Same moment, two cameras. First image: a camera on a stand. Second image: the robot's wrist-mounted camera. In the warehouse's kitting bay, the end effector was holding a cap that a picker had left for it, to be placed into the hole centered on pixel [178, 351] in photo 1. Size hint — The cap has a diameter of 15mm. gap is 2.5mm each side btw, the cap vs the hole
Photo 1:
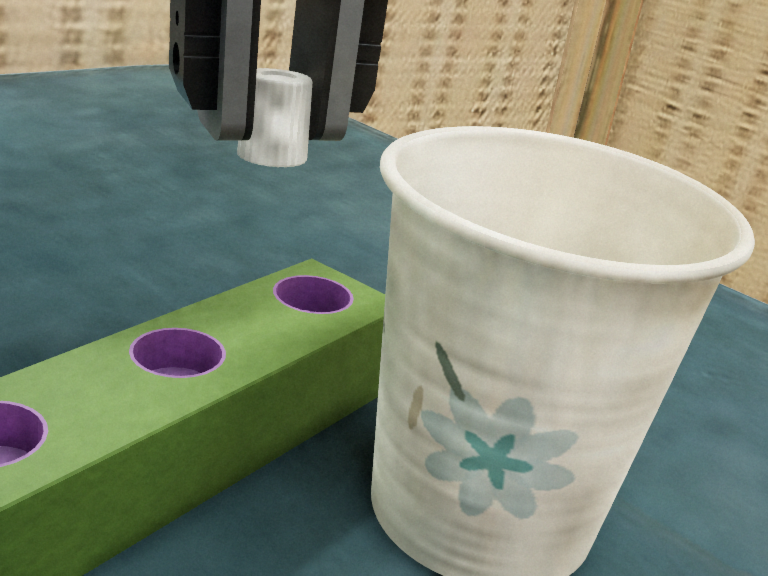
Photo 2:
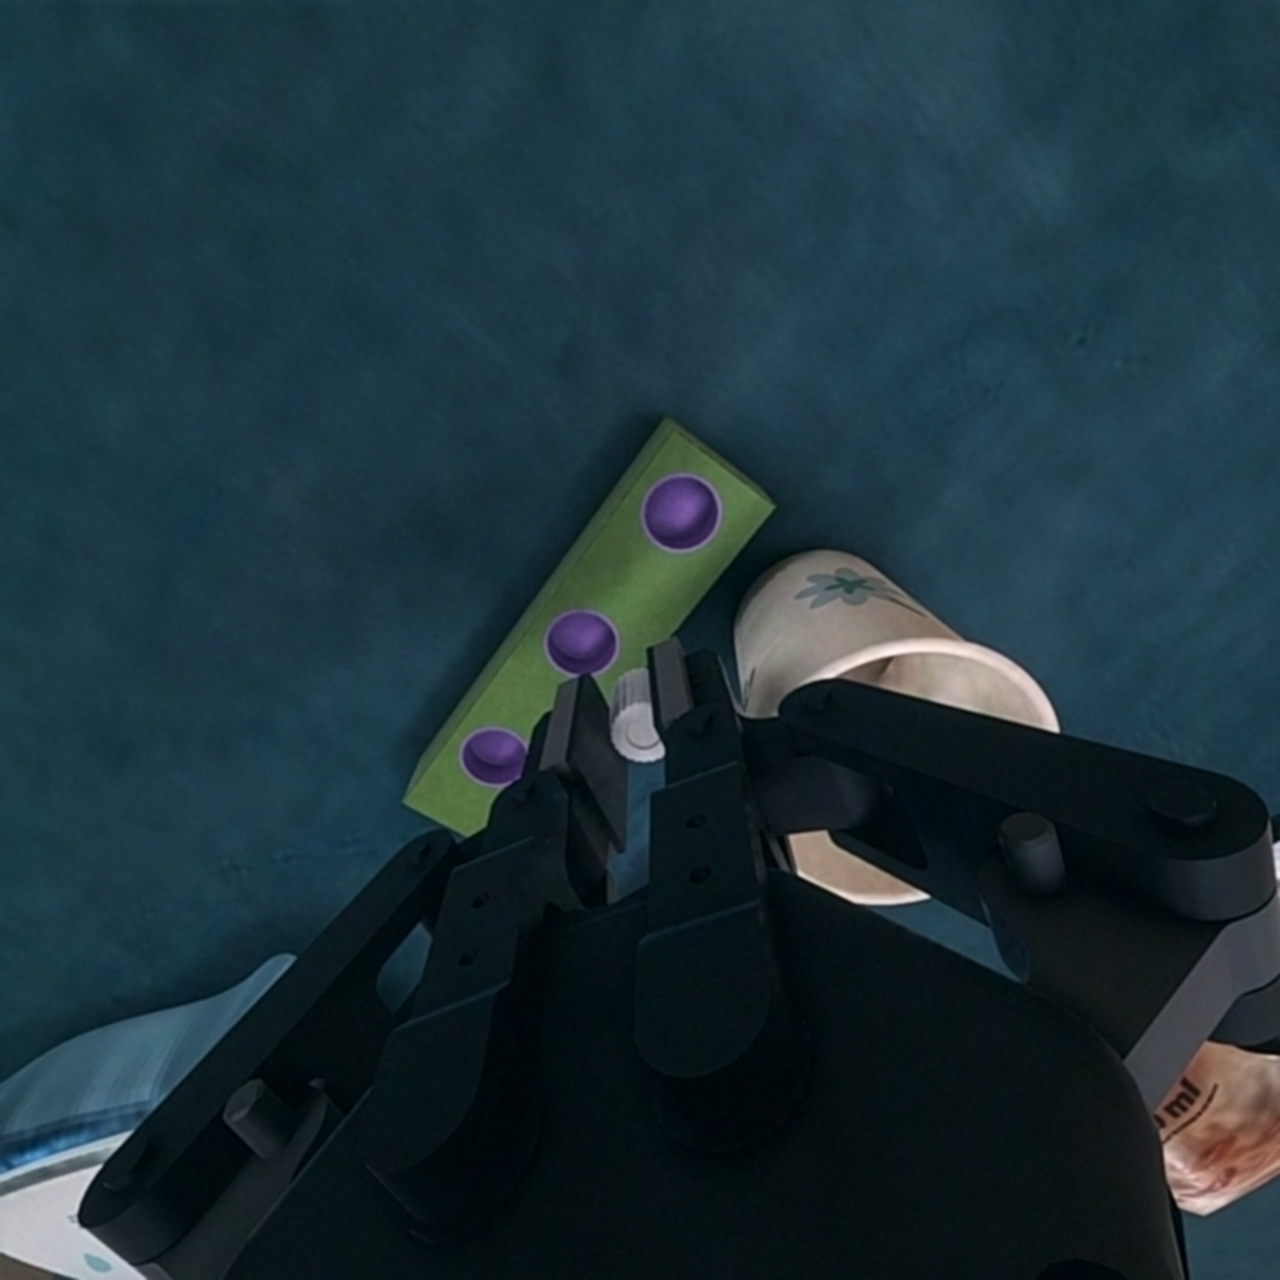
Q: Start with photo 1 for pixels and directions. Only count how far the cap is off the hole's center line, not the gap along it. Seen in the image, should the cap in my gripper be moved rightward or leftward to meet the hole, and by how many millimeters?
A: Leftward, 17 mm
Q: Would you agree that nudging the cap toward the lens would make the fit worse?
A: No
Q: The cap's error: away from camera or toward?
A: Away from the camera.
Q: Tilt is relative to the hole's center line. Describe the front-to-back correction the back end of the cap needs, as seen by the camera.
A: Leaning toward the camera
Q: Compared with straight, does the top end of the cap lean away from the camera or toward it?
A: away
